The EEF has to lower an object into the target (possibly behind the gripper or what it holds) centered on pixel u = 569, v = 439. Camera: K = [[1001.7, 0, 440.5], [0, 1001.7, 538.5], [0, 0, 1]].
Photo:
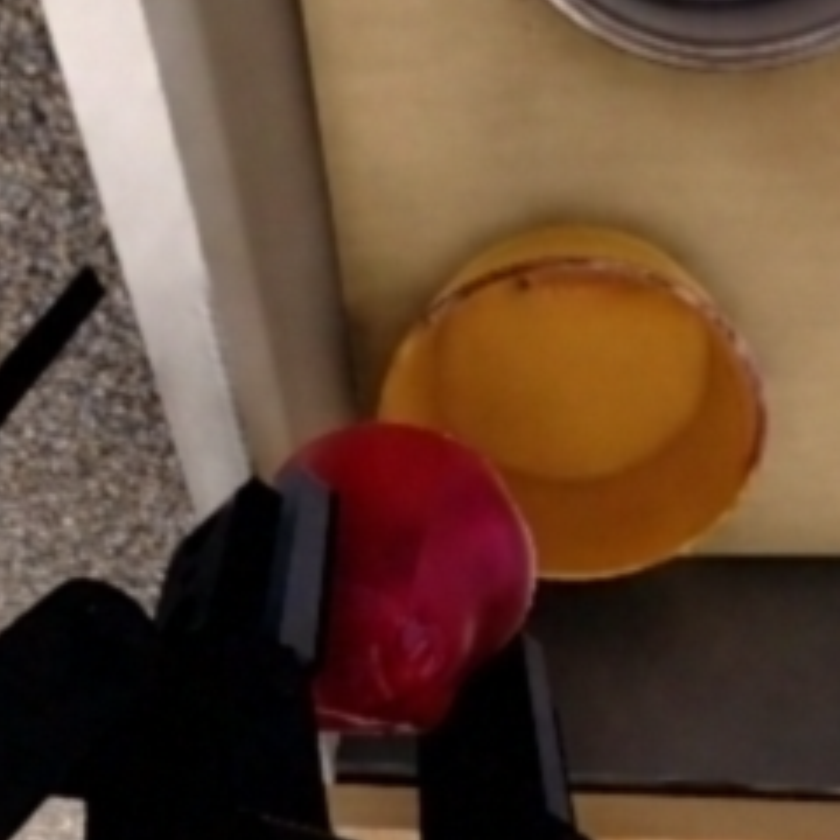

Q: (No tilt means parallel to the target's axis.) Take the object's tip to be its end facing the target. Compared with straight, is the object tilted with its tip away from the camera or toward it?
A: It's tilted with its tip away from the camera.

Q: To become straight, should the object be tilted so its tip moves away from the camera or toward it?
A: It should be tilted so its tip moves toward the camera.

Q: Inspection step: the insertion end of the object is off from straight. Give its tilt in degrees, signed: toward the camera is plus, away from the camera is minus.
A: -5°

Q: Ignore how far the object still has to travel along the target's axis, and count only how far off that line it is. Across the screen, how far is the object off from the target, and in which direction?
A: 31.0 mm to the left

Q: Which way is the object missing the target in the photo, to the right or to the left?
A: It's missing it to the left.

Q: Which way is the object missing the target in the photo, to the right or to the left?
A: It's missing it to the left.

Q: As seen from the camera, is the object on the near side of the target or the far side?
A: near

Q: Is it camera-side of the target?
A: Yes.
